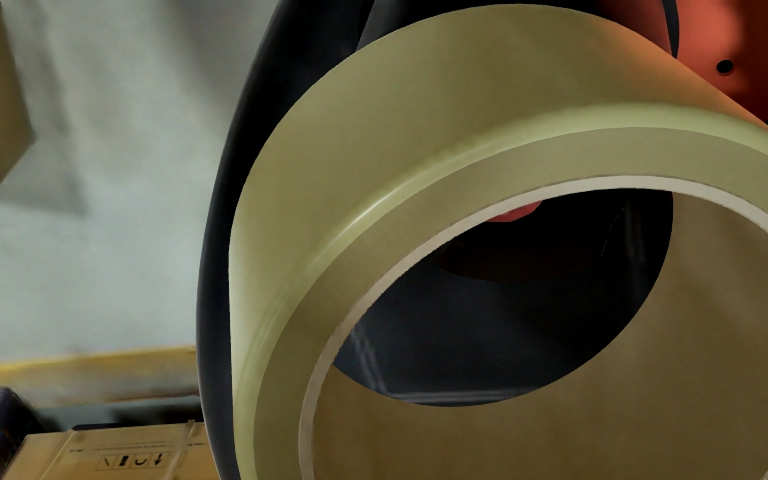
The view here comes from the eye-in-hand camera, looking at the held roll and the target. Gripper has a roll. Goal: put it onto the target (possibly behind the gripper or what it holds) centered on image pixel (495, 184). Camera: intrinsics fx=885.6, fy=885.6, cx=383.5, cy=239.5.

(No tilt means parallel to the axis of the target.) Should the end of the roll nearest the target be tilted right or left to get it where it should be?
right
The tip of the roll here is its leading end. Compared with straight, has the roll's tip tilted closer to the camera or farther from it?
Farther from the camera.
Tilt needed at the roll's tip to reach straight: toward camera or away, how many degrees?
Toward, 11°
